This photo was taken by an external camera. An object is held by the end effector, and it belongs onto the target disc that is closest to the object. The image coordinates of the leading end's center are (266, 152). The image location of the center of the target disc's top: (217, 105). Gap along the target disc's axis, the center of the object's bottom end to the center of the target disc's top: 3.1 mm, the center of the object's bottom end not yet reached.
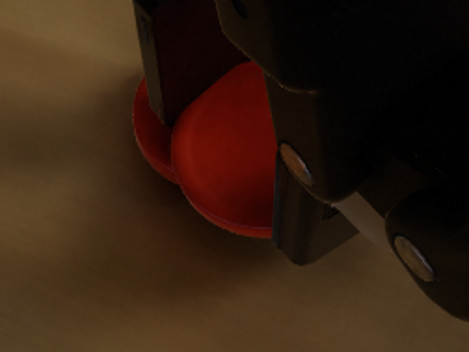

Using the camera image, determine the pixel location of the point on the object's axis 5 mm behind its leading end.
(263, 141)

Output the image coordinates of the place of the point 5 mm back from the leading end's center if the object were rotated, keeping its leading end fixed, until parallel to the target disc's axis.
(267, 138)

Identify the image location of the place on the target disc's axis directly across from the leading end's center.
(217, 96)

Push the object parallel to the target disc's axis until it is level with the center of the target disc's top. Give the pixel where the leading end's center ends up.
(265, 161)

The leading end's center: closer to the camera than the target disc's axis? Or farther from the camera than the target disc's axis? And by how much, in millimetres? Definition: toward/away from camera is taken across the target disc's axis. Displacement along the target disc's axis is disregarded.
11.4 mm closer

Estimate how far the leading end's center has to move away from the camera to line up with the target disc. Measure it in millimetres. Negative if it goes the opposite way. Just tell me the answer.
11.4

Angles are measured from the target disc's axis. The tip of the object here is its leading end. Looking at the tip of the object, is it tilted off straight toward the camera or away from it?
Away

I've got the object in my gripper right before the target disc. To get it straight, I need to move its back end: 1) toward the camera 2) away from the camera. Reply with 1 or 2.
2

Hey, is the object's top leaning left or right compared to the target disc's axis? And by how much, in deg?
8 degrees left

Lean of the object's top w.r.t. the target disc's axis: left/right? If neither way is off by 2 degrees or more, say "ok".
Left

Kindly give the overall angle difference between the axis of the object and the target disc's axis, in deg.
11
